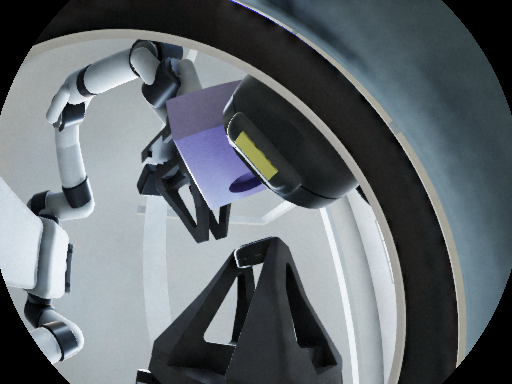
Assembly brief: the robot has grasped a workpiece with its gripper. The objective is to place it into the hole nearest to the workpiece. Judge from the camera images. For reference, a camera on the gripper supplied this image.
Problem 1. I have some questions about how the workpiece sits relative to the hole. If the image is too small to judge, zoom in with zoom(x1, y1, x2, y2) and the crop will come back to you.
zoom(160, 130, 320, 290)
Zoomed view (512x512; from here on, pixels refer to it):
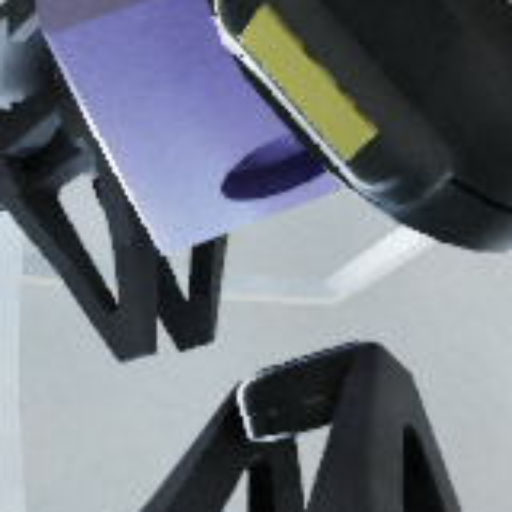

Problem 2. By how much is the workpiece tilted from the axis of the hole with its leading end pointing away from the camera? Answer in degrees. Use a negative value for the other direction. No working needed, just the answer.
-1

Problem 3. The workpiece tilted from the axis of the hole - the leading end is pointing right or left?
right

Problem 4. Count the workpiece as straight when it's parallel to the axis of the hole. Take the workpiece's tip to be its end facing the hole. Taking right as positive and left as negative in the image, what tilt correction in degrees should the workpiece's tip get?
-6°
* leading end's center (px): (306, 354)
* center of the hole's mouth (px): (292, 163)
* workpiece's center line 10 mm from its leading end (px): (322, 404)
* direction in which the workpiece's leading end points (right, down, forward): [-0.30, -0.92, 0.27]
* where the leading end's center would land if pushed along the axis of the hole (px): (235, 187)
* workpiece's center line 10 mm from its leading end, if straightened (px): (327, 402)
